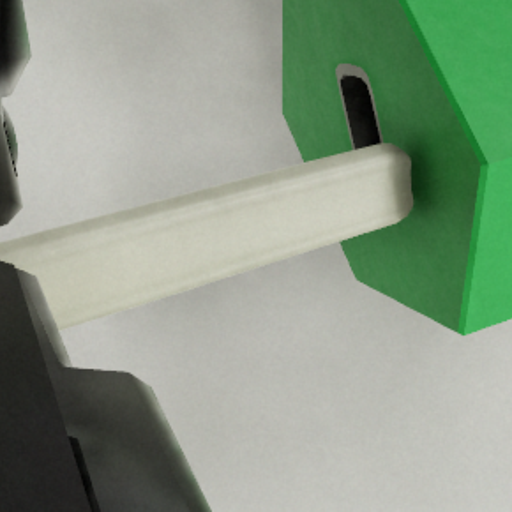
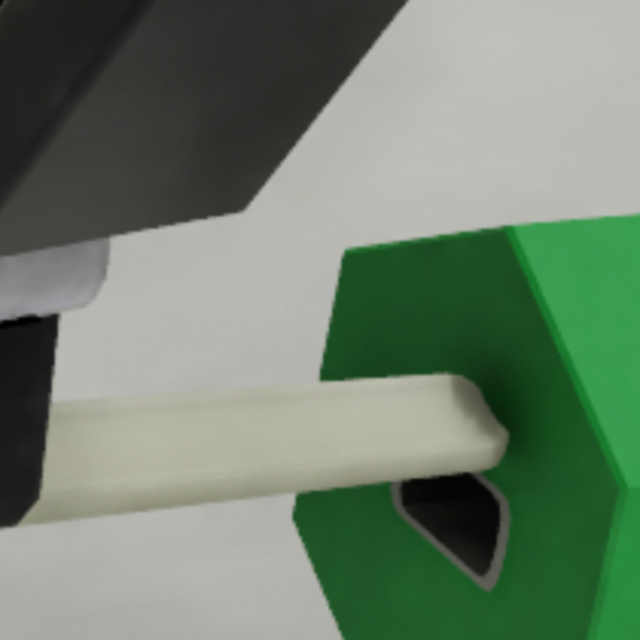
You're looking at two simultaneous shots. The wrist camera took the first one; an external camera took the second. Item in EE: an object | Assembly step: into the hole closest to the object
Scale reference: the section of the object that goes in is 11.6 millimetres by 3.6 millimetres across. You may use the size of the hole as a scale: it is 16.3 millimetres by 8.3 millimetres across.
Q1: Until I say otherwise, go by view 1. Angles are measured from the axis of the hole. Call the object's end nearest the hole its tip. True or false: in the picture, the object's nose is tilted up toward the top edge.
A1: False
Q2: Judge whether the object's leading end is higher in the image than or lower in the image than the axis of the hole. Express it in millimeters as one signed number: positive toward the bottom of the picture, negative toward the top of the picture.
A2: +7
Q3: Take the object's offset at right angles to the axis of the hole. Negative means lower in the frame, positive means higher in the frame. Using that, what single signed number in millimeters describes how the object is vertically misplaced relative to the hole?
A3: -7 mm
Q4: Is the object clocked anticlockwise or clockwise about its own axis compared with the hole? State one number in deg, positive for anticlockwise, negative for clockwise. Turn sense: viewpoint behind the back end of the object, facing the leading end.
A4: -16
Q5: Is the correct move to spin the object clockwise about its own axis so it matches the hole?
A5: no
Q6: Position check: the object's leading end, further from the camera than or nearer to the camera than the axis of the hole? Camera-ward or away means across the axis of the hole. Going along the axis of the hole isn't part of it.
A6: nearer
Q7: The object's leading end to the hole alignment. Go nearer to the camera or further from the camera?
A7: further
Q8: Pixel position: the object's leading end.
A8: x=407, y=178
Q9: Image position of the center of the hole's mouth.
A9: x=365, y=134
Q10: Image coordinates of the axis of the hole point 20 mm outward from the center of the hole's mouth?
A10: x=225, y=178
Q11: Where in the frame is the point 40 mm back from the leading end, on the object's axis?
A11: x=101, y=267
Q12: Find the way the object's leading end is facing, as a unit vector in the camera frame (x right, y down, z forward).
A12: [0.95, -0.25, 0.20]
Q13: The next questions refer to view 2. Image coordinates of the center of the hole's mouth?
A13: x=450, y=503
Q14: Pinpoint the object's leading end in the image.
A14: x=489, y=419
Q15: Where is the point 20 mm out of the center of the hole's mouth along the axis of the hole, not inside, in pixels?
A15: x=263, y=524
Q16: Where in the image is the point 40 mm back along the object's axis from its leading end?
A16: x=100, y=456
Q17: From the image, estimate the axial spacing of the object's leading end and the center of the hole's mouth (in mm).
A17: 1 mm
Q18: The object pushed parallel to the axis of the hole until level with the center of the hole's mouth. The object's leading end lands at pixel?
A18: x=495, y=419
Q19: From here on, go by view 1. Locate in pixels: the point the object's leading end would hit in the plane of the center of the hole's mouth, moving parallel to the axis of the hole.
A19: x=412, y=176
